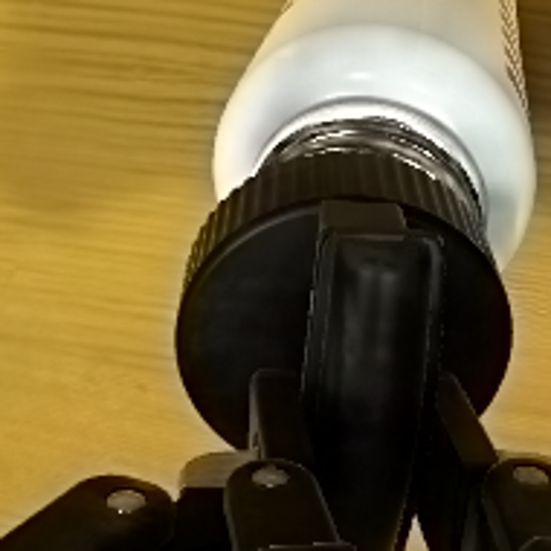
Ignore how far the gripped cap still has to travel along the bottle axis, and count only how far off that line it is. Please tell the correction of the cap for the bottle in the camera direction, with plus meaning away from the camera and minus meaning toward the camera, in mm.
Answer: +7 mm
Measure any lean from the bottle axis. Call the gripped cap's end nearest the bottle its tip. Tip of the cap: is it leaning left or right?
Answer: Left.
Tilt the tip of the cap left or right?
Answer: Right
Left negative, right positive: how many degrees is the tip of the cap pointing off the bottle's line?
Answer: -10.4°
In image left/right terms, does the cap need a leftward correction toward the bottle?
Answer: No
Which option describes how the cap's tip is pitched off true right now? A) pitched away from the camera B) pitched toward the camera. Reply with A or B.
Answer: A
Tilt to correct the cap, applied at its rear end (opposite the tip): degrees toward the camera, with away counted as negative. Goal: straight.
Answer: -3.9°
